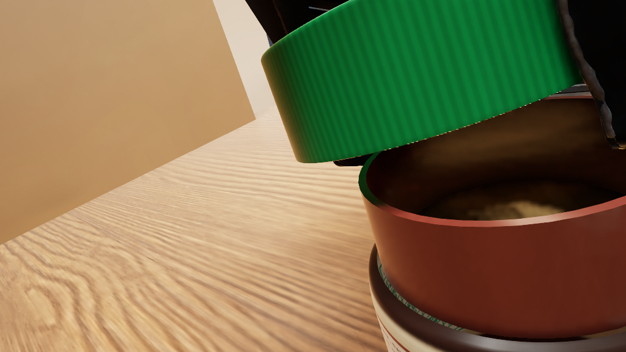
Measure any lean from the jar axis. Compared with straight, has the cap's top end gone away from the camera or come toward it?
Away
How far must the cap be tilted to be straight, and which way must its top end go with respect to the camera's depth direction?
8 degrees, top end toward the camera
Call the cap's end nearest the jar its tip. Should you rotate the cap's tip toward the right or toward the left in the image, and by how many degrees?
Toward the left, 6°
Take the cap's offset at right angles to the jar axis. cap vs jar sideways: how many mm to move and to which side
11 mm, right
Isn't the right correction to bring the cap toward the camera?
Yes
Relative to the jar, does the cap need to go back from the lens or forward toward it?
Forward toward the lens, 10 mm.
